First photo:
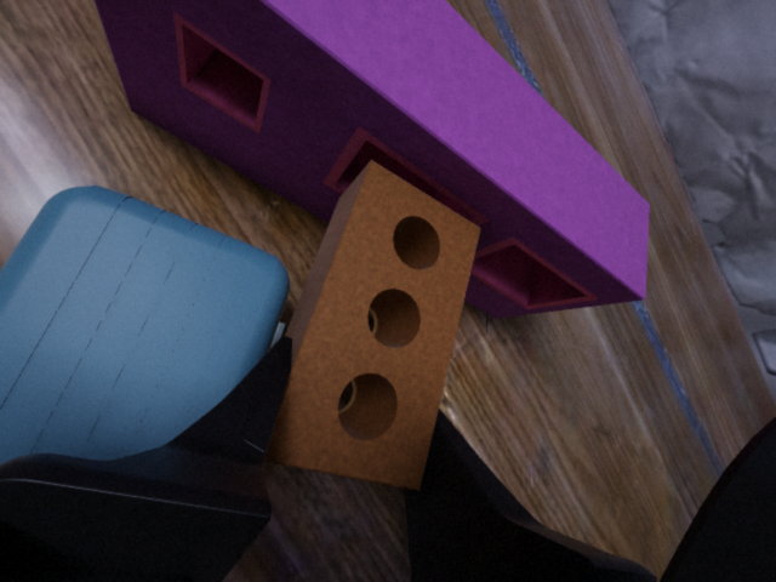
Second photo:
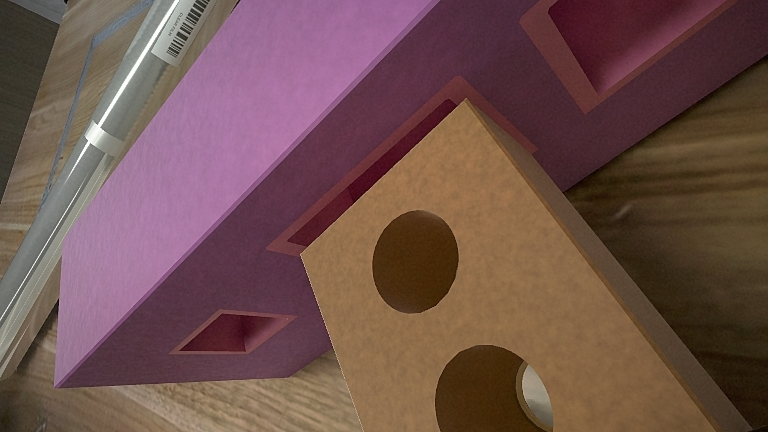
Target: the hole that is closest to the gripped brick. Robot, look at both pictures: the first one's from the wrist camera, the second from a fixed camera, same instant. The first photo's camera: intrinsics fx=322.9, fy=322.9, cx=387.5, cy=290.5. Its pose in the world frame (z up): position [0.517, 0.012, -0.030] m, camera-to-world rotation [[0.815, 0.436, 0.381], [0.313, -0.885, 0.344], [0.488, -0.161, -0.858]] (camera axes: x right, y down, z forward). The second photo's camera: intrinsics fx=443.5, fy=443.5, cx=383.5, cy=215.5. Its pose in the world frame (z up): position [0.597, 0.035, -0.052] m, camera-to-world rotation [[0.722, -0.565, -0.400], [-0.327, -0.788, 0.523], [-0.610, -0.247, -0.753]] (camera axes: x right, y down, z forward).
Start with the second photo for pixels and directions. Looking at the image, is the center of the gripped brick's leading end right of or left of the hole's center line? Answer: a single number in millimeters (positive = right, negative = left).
2.6
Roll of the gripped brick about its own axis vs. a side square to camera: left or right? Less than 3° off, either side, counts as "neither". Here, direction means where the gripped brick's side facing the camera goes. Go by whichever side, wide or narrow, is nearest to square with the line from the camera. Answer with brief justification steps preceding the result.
Across its leading end, its midline runs from (347, 262) to (502, 128)
Square to the camera, that would run from (326, 253) to (512, 148)
So it's rolled about 22° left
Final answer: left
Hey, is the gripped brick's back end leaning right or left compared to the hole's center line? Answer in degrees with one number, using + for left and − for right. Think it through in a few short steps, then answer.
Leading end at (417, 202)
50 mm back along its center line: (532, 404)
If it were straight, that would be at (516, 411)
The difference has a component of 17.2 px right
At about 5.45 px/mm, that's 17.2 / 5.45 = 3.2 mm
Its back end leans asin(3.2 / 50) = 4° that way, so its leading end points left
Final answer: -4
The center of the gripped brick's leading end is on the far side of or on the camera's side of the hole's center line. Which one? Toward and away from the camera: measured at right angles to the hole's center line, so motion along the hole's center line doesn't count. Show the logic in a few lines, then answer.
The second photo: leading end at (417, 202), hole at (404, 198)
The first photo: leading end at (408, 212), hole at (402, 200)
Let g be the gap along the axis, d the offset away from the second photo's camera, and s the offset to the right in the second photo
s ≈ 2.6 mm
In the second photo it looks 2.2 mm out along the axis: 0.84 g + 0.54 d - 0.01 s = 2.2
In the first photo it looks 4.0 mm across the axis (right is positive): -0.69 d + 0.72 s = 4.0
Solving: g = 4.6 mm, d = -3.1 mm
Final answer: camera's side
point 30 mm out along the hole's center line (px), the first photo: (379, 260)
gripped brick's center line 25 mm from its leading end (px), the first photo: (391, 264)
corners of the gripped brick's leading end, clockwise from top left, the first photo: (371, 158), (482, 227), (432, 249), (339, 197)
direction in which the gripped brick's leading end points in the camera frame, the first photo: [0.28, -0.91, 0.29]
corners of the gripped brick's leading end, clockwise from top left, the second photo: (298, 253), (465, 96), (530, 153), (386, 270)
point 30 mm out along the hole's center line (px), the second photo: (452, 302)
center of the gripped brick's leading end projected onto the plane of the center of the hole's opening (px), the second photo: (410, 187)
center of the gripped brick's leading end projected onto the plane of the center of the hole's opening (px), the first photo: (411, 203)
